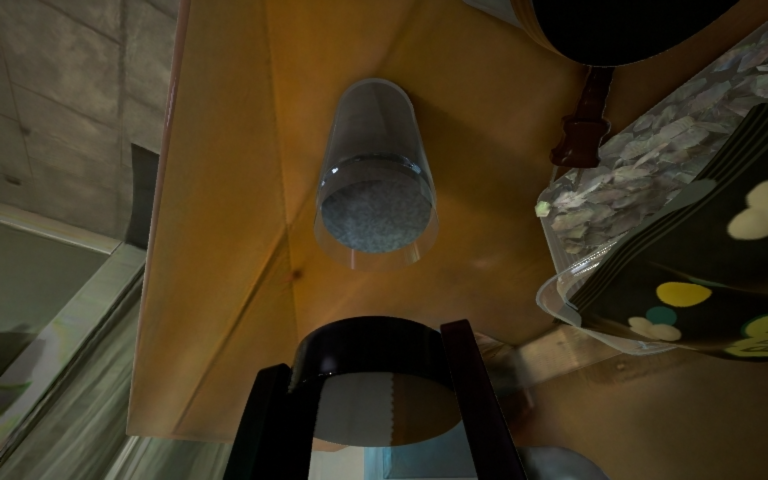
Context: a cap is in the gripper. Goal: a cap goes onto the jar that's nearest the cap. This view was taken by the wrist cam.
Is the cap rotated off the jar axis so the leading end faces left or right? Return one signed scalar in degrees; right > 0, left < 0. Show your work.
Leading end at [375, 365]
10 mm back along its center line: [375, 403]
If it were straight, that would be at [376, 405]
The difference has a component of 1.0 px left
At about 3.97 px/mm, that's 1.0 / 3.97 = 0.3 mm
Its tail end leans asin(0.3 / 10) = 2° that way, so its leading end points right
=> 2

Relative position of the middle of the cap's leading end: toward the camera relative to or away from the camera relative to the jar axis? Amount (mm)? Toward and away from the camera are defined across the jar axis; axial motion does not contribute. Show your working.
Leading end at [375, 365], jar at [376, 216]
Gap along the axis ≈ 41.9 mm
Pushed straight on, it lands at [374, 254]
Its miss has a component of 37.9 px away from the camera
Scale that way ≈ 2.0 px/mm
Offset = 37.9 / 2.0 = 19.0 mm
=> Away, 19.0 mm

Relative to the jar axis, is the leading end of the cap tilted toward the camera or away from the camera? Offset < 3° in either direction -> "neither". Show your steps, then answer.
Leading end at [375, 365]
10 mm back along its center line: [375, 403]
If it were straight, that would be at [376, 405]
The difference has a component of 1.5 px toward the camera
At about 1.22 px/mm, that's 1.5 / 1.22 = 1.2 mm
Its tail end leans asin(1.2 / 10) = 7° that way, so its leading end points away from the camera
=> Away

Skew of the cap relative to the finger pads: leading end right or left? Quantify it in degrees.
Right, 2°

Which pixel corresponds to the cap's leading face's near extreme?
[375, 314]

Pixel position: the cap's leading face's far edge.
[376, 401]

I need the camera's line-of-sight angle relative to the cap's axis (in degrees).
61°

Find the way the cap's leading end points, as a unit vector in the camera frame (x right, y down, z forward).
[-0.01, -0.61, 0.79]

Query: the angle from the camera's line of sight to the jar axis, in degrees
40°

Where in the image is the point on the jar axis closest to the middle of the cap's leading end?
[378, 332]
